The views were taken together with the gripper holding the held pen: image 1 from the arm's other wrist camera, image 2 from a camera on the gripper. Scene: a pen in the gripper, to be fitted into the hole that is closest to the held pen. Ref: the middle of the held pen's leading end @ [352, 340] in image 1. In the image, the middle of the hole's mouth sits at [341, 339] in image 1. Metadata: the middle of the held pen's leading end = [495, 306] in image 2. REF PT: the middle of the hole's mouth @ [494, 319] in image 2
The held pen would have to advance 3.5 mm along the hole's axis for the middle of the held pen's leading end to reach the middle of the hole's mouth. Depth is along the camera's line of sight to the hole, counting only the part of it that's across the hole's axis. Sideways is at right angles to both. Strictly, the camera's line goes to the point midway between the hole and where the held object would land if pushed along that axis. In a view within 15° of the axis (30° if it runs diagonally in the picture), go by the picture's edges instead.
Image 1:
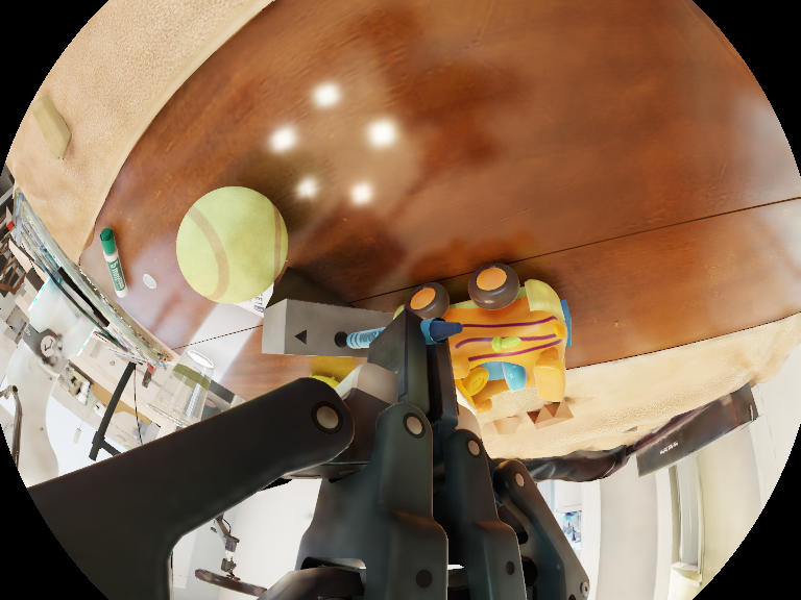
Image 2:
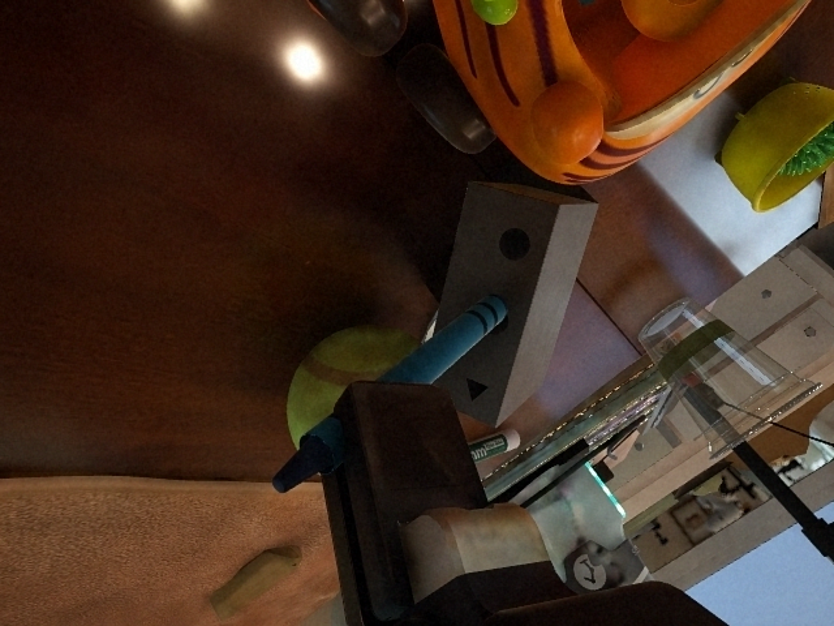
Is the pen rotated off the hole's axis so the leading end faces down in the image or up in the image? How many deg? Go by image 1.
down, 1°
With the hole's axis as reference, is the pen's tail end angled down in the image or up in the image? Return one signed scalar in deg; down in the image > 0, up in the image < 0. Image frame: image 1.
-1
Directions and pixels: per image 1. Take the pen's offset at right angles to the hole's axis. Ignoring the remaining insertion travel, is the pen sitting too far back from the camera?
Yes.
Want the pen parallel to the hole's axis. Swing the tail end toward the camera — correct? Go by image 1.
no
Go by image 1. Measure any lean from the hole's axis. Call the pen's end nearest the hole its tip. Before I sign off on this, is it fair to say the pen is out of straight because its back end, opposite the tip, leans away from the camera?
No
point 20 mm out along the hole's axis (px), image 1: [362, 337]
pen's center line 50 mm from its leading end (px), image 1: [400, 335]
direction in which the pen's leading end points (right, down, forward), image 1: [-0.50, 0.17, 0.85]
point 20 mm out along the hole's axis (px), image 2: [463, 334]
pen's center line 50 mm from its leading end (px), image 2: [392, 391]
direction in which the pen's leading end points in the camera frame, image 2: [0.52, -0.35, 0.78]
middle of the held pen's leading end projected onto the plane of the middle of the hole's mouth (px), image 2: [500, 304]
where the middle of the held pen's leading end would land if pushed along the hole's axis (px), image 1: [349, 341]
